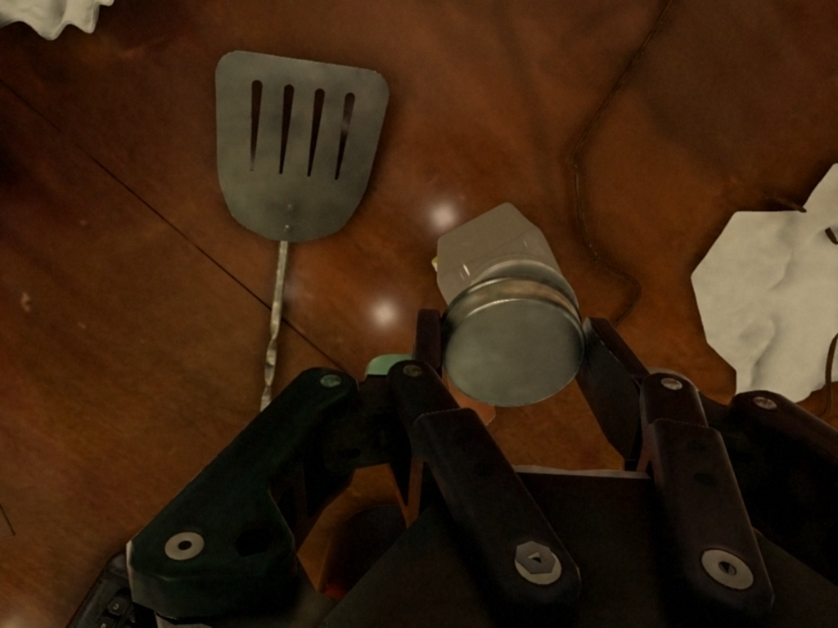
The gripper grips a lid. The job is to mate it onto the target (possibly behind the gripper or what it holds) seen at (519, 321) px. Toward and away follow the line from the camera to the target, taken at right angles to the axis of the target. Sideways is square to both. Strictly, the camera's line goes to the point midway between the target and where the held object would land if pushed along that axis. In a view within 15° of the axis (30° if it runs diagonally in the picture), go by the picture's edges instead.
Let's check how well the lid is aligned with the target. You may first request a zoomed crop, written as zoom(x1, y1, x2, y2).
zoom(350, 180, 640, 470)
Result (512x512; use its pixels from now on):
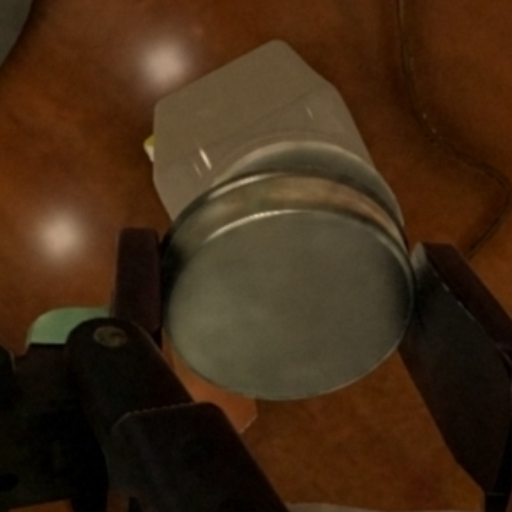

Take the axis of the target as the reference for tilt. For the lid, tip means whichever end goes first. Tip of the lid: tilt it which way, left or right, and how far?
8° to the left

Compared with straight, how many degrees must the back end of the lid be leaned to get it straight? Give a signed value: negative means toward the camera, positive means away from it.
-16°

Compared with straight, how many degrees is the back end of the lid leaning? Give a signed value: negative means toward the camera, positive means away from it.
+16°

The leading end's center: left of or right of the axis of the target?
Left
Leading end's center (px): (280, 271)
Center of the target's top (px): (299, 249)
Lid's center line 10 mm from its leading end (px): (286, 307)
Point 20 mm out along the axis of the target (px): (318, 288)
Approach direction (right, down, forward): [0.02, -0.31, 0.95]
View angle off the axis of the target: 21°
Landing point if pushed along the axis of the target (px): (274, 256)
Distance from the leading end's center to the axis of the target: 4.8 mm
